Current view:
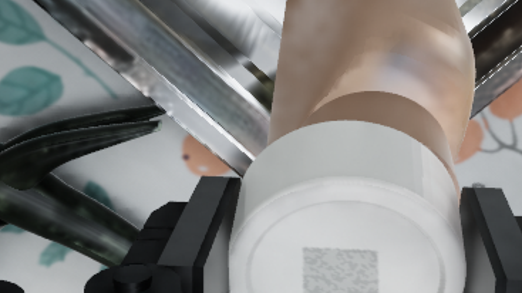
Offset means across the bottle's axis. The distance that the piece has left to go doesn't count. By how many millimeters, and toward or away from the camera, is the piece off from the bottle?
11 mm toward the camera.
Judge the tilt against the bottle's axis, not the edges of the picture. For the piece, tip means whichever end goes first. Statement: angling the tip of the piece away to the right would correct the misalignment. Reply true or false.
false
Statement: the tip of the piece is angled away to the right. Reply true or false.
true
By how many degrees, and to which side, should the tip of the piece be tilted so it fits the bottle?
2° to the left
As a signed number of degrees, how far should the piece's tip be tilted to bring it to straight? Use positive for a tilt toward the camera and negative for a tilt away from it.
-4°
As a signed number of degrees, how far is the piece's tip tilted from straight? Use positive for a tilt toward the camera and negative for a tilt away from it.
+4°
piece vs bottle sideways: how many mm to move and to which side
5 mm, right
